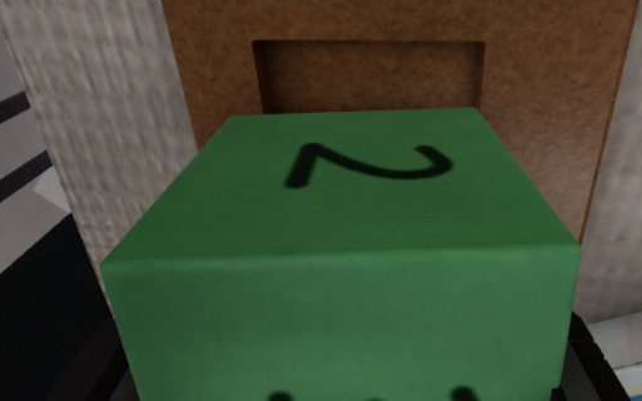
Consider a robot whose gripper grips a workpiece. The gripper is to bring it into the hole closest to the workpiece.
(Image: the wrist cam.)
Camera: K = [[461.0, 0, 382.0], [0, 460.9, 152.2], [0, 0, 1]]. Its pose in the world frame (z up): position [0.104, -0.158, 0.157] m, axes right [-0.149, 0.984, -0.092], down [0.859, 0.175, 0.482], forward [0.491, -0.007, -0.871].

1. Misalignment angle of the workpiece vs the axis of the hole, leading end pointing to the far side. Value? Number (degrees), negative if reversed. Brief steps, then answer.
If it were straight, the workpiece would be seen about 38° from end-on
It's seen about 30° from end-on
Its rear end leans 38 - 30 = 8° to the near side, so its leading end points to the far side
=> 8
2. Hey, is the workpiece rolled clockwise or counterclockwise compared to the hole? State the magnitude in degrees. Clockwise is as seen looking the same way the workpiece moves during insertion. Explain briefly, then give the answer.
Across its leading end, its midline runs from (246, 221) to (471, 212)
Matched to the hole, that would run from (246, 220) to (471, 213)
So it's rolled about 0°
=> 0°
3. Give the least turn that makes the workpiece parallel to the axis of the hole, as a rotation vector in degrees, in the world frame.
[6, 8, 0]
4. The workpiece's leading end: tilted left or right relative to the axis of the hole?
left
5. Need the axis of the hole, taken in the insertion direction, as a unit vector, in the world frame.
[0.00, 0.00, -1.00]
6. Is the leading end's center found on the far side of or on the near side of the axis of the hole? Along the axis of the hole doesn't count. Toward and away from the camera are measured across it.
far side
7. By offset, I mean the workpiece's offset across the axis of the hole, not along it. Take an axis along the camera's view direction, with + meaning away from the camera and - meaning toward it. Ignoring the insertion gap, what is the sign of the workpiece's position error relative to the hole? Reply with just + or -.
+
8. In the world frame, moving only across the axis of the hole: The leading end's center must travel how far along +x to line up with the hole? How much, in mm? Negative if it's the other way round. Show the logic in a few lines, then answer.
Move right ≈ -2.0 mm, along [0.06, 1.00, 0.00]
Move to the far side ≈ -10.4 mm, along [1.00, -0.06, 0.00]
x: -2.0 × 0.06 + -10.4 × 1.0 = -10.5 mm
=> -10.5
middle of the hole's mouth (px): (370, 144)
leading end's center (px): (359, 217)
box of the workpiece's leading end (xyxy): [229, 105, 477, 310]
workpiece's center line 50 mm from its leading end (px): (356, 349)
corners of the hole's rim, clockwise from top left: (251, 39), (486, 40), (469, 231), (280, 223)
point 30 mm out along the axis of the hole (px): (357, 195)
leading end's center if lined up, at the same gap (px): (359, 187)
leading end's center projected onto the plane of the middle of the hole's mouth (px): (369, 171)
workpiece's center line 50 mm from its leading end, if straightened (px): (325, 369)
